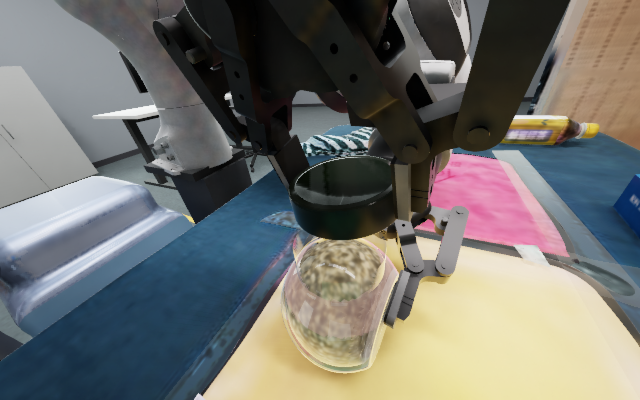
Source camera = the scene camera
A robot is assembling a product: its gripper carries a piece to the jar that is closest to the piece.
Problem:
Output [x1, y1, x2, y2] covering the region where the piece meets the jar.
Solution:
[250, 170, 440, 360]
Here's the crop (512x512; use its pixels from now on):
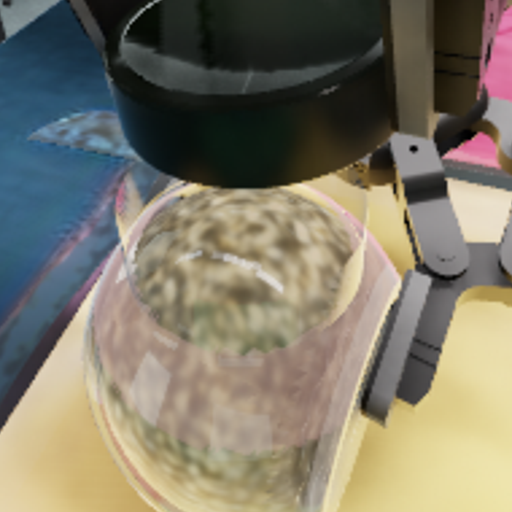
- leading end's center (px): (259, 89)
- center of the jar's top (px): (240, 224)
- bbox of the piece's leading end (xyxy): [121, 21, 412, 192]
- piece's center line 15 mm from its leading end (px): (251, 32)
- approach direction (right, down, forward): [0.09, 0.84, 0.54]
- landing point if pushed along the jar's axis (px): (262, 200)
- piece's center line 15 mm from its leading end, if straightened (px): (258, 31)
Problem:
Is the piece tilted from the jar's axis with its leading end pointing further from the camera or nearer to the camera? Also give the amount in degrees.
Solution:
0°
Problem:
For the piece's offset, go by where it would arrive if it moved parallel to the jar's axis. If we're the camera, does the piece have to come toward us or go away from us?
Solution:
toward us
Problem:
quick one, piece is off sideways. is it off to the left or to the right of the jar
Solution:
to the right
